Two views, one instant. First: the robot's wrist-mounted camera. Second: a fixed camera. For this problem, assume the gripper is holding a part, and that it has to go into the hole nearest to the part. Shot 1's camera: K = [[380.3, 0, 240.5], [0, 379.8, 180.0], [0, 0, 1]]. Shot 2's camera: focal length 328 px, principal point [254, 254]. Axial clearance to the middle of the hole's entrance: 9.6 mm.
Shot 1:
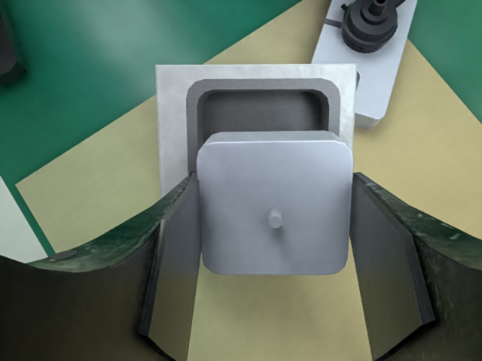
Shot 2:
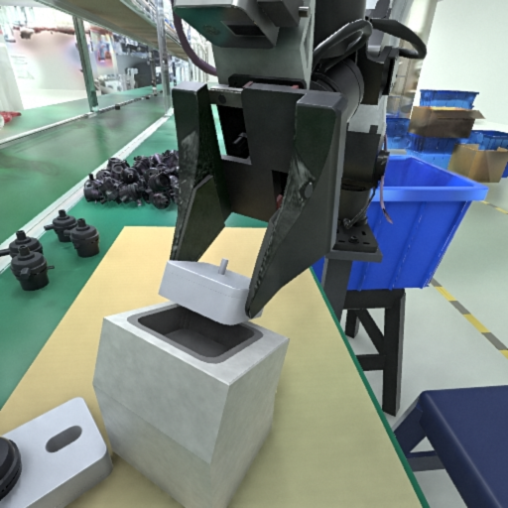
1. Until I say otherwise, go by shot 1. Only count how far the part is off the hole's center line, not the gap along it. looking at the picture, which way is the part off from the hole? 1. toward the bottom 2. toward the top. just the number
1

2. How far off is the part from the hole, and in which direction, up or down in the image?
16.3 mm down

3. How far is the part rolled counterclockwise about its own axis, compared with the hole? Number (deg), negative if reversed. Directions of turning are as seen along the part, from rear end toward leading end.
1

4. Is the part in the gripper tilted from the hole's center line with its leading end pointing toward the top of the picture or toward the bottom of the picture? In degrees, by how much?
6° up

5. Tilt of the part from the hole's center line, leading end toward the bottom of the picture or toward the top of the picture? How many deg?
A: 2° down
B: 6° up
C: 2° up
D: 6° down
B

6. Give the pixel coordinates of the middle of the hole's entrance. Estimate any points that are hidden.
[262, 152]

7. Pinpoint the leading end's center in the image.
[272, 193]

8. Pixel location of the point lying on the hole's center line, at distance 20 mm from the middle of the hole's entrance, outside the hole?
[263, 157]

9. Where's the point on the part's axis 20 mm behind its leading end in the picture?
[274, 210]

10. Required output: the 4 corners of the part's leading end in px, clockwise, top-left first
[203, 132], [342, 130], [336, 250], [209, 250]

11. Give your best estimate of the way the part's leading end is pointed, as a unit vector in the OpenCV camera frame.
[0.05, -0.28, 0.96]

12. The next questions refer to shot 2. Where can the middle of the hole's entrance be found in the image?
[199, 326]

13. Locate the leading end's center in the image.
[212, 304]

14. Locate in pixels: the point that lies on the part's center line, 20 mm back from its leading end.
[220, 275]

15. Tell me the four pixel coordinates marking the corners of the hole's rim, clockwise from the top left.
[131, 319], [190, 303], [258, 333], [211, 360]

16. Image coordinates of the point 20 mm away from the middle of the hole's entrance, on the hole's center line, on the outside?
[205, 295]

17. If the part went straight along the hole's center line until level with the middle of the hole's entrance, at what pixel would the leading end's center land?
[209, 318]

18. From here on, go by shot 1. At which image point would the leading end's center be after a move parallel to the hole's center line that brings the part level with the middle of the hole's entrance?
[271, 189]

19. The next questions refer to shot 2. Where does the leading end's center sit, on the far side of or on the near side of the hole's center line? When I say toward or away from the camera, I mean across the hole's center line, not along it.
Far side

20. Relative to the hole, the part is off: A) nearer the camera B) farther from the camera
B
